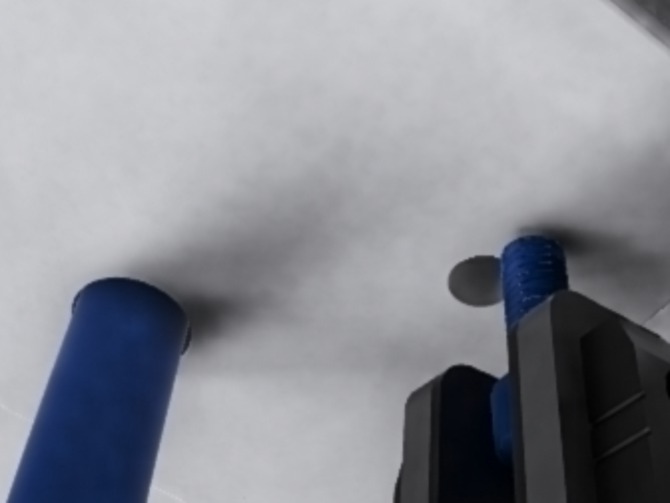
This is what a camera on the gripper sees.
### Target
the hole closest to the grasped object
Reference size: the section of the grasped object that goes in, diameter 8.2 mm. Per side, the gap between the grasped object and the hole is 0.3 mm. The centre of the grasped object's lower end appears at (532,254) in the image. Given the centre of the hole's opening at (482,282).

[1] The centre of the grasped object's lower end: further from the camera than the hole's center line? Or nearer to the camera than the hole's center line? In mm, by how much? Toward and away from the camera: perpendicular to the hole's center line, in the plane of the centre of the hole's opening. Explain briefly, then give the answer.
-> Leading end at (532,254), hole at (482,282)
Gap along the axis ≈ 1.5 mm
Pushed straight in, it lands at (531,246)
Its miss has a component of 31.0 px nearer to the camera
Scale that way ≈ 5.84 px/mm
Offset = 31.0 / 5.84 = 5.3 mm
=> 5.3 mm nearer
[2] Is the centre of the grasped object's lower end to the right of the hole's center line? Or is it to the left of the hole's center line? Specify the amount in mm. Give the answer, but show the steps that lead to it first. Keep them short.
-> Leading end at (532,254), hole at (482,282)
Gap along the axis ≈ 1.5 mm
Pushed straight in, it lands at (531,246)
Its miss has a component of 51.8 px to the right
Scale that way ≈ 7.72 px/mm
Offset = 51.8 / 7.72 = 6.7 mm
=> 6.7 mm right
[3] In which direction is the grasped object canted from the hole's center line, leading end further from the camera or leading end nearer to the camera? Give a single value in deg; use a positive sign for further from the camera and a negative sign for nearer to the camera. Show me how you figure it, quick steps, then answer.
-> Leading end at (532,254)
10 mm back along its center line: (539,317)
If it were straight, that would be at (539,307)
The difference has a component of 11.8 px further from the camera
At about 6.02 px/mm, that's 11.8 / 6.02 = 2.0 mm
Its rear end leans asin(2.0 / 10) = 12° that way, so its leading end points nearer to the camera
=> -12
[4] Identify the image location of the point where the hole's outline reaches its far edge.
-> (485,307)
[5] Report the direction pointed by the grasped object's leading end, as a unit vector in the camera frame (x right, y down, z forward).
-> [-0.07, -0.64, 0.77]
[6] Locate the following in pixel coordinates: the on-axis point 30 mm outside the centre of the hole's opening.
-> (495,459)
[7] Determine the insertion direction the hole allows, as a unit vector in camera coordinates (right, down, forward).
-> [-0.07, -0.48, 0.88]
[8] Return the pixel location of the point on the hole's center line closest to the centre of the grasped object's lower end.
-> (483,290)
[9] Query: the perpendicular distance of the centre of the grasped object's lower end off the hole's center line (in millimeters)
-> 8.6
